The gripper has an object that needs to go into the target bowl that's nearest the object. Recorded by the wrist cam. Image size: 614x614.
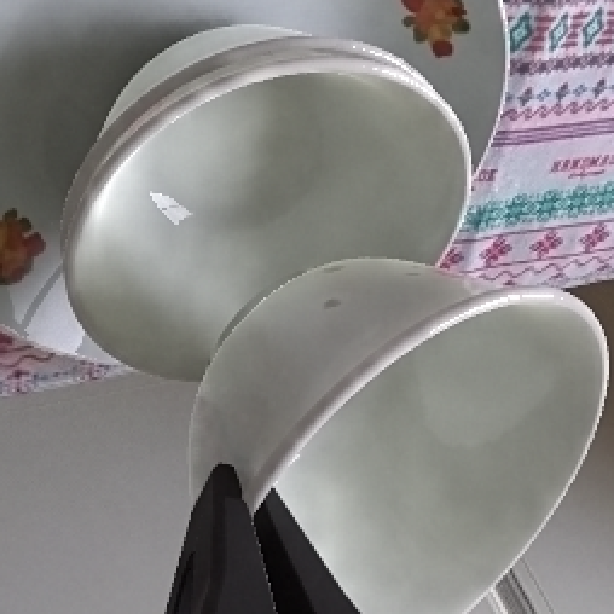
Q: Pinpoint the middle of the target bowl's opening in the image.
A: [282, 246]
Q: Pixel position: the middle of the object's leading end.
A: [294, 353]
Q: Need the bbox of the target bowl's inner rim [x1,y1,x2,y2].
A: [80, 74, 462, 376]
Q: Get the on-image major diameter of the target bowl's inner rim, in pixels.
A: 405 px
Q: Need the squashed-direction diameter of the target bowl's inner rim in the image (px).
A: 273 px
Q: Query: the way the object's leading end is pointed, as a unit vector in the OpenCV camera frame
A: [-0.49, -0.39, 0.78]
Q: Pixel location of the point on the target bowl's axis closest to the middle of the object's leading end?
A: [297, 278]
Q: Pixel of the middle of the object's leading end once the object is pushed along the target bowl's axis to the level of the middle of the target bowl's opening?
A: [280, 320]
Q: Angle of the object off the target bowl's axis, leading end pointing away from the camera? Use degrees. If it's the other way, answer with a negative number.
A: +5
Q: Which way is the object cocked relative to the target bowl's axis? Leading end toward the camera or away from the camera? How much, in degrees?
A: Away, 5°
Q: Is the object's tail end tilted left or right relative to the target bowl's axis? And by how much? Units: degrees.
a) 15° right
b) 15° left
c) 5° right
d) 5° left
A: a
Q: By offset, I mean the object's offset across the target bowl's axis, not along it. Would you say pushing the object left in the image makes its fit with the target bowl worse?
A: Yes
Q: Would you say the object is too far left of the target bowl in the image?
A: Yes
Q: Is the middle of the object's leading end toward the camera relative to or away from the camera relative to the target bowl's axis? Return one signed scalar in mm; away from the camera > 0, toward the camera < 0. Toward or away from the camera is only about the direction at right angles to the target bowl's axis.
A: +27.8
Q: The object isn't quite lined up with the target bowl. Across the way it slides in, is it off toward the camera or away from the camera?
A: away
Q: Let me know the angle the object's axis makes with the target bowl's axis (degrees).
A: 15°
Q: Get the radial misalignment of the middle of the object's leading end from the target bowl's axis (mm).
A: 29.1 mm
